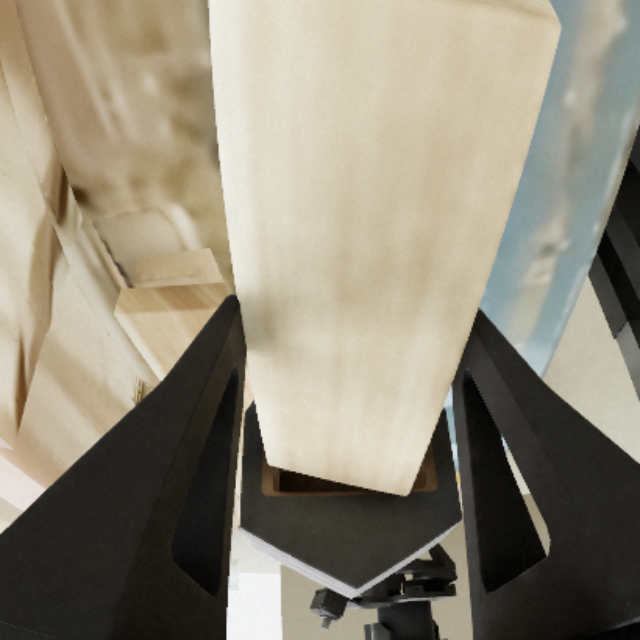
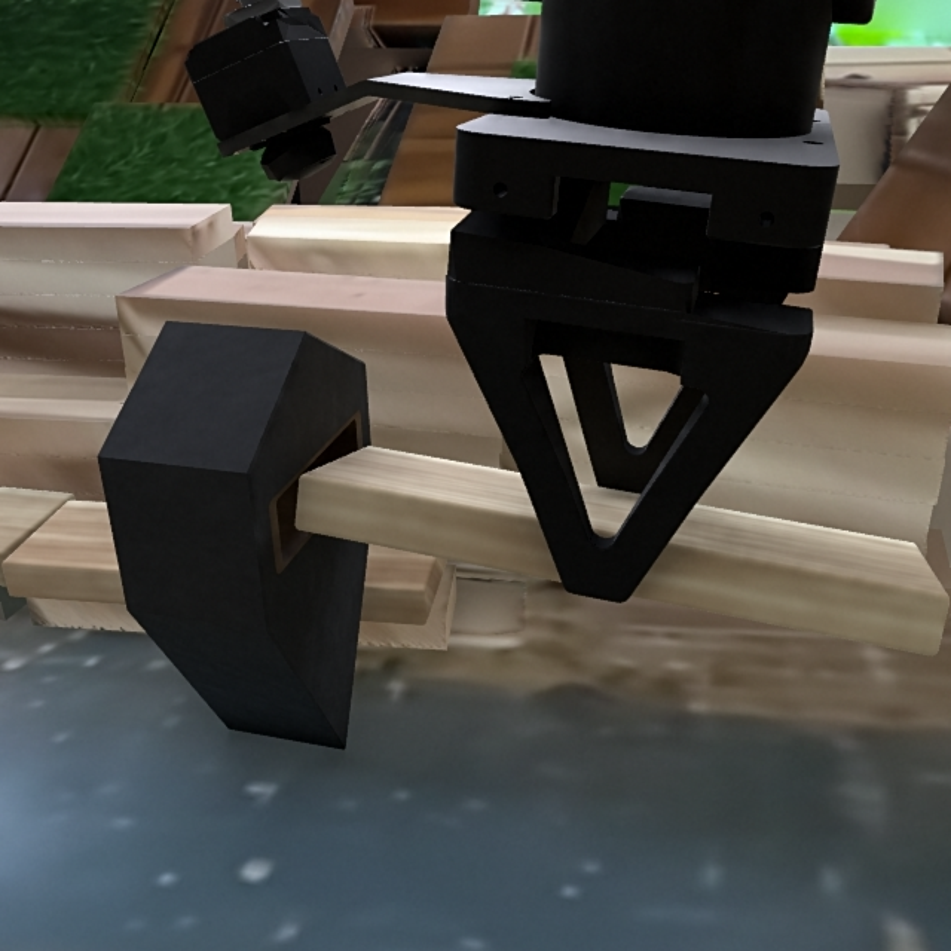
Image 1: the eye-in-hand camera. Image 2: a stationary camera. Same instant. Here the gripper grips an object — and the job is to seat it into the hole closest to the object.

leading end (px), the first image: (341, 464)
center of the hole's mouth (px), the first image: (349, 467)
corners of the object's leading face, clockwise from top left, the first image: (278, 430), (414, 461), (408, 497), (266, 465)
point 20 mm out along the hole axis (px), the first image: (351, 446)
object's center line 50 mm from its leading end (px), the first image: (347, 386)
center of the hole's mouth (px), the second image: (321, 486)
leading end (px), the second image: (332, 484)
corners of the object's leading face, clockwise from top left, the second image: (297, 474), (366, 444), (361, 492), (292, 530)
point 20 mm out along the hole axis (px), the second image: (394, 494)
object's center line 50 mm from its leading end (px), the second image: (517, 518)
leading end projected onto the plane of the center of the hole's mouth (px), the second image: (325, 483)
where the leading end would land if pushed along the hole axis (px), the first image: (341, 466)
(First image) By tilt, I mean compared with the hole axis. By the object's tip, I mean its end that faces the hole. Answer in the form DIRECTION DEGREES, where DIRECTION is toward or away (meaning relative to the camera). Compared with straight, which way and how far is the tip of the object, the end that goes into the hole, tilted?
toward 4
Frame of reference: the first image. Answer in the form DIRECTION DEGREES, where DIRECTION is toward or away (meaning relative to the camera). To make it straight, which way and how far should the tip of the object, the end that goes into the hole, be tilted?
away 4
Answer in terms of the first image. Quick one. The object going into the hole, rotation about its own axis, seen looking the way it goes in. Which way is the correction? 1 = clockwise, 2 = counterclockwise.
2
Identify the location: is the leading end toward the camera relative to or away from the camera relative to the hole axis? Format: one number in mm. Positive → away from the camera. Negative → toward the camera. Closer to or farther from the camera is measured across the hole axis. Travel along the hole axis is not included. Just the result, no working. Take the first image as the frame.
0.0
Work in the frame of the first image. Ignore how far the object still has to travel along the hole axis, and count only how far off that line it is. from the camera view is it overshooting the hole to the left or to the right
to the left
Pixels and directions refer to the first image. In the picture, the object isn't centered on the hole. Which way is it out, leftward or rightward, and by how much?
Leftward, 2.7 mm
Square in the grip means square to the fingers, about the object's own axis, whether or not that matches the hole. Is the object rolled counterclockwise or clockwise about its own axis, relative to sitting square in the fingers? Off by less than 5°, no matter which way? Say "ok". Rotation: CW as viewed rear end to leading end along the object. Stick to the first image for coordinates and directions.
clockwise
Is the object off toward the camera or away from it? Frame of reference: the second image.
away
